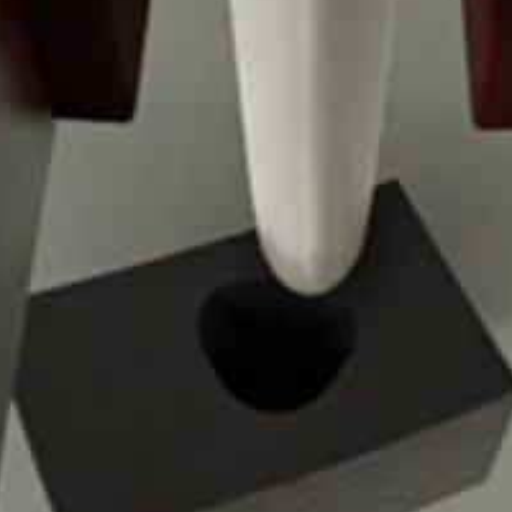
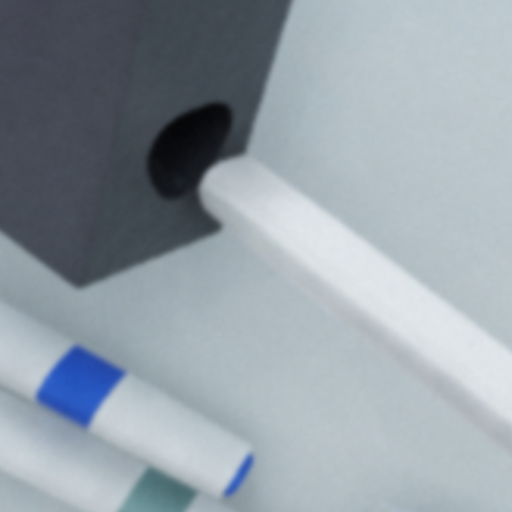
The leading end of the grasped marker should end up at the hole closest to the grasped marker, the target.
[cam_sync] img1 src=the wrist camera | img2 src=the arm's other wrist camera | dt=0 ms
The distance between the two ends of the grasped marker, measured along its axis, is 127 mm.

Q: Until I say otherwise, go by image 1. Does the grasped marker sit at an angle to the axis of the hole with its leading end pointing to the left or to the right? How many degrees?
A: 0 degrees
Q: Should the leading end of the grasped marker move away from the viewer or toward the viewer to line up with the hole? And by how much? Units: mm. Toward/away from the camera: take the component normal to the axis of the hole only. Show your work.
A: Image 1: leading end at (311, 247), hole at (276, 338)
Image 2: leading end at (222, 181), hole at (189, 150)
Let g be the gap along the axis, d the offset away from image 1's camera, and s the offset to the right in image 1
s ≈ 4.5 mm
In image 1 it looks 11.5 mm out along the axis: 0.37 g + 0.93 d - 0.03 s = 11.5
In image 2 it looks 7.4 mm out along the axis: 0.87 g + 0.47 d + 0.13 s = 7.4
Solving: g = 1.4 mm, d = 12.0 mm
=> Toward, 12.0 mm
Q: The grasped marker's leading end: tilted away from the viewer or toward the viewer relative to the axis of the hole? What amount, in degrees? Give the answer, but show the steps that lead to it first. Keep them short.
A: If it were straight, the grasped marker would be seen about 26° from end-on
It's seen about 19° from end-on
Its rear end leans 26 - 19 = 7° toward the viewer, so its leading end points away from the viewer
=> Away, 7 degrees
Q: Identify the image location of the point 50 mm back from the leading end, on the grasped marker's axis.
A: (312, 71)
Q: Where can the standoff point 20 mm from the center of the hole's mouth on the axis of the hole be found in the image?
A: (272, 272)
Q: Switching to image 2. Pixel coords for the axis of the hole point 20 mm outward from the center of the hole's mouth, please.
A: (284, 218)
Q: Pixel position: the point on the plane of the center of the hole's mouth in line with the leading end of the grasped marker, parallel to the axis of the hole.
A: (217, 177)
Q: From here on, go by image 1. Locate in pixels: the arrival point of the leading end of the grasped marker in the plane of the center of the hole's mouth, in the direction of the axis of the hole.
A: (311, 251)
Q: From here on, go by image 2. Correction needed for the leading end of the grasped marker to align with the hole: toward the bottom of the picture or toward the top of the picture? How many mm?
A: Up, 1.0 mm
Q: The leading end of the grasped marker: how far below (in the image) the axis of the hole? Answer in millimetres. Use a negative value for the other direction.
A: 1.0
